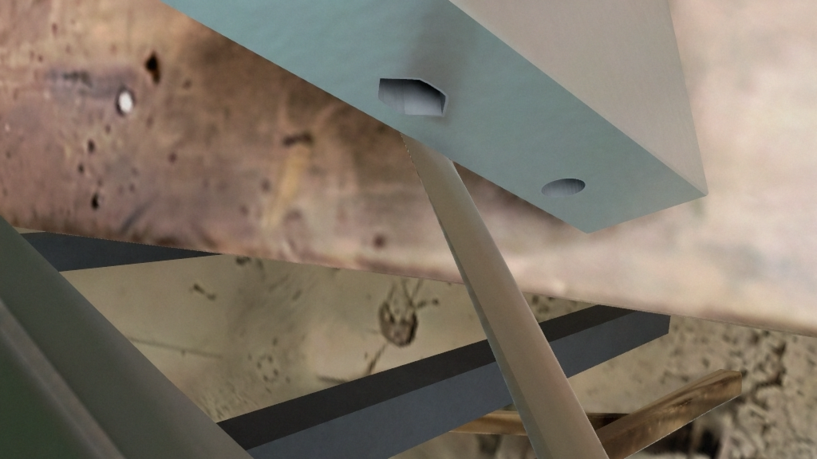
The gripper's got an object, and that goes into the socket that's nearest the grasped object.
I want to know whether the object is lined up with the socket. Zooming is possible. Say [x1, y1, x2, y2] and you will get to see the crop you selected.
[210, 0, 620, 410]
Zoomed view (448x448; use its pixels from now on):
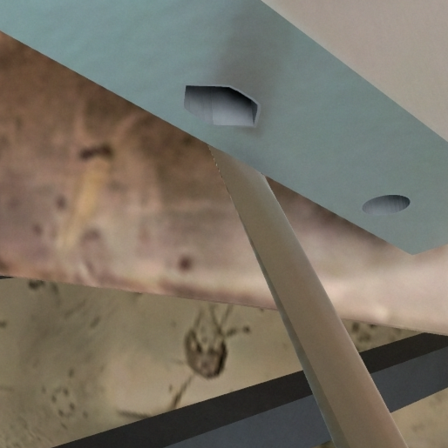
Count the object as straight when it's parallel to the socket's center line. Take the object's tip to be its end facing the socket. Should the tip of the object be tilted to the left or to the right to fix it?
The tip should be tilted to the right.
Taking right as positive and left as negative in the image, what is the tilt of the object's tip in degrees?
-15°
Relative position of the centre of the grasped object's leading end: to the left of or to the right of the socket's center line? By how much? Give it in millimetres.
1.6 mm right
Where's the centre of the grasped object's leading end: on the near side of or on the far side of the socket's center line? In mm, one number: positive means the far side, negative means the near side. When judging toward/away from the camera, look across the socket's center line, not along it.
+9.8
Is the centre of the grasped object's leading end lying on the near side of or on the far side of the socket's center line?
far side
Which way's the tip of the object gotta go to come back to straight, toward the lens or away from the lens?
Toward
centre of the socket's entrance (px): (221, 106)
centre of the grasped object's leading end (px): (236, 160)
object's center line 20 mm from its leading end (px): (283, 260)
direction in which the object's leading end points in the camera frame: [-0.31, -0.74, 0.60]
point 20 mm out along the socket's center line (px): (232, 235)
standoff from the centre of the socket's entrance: 3.8 mm
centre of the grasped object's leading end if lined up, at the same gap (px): (223, 129)
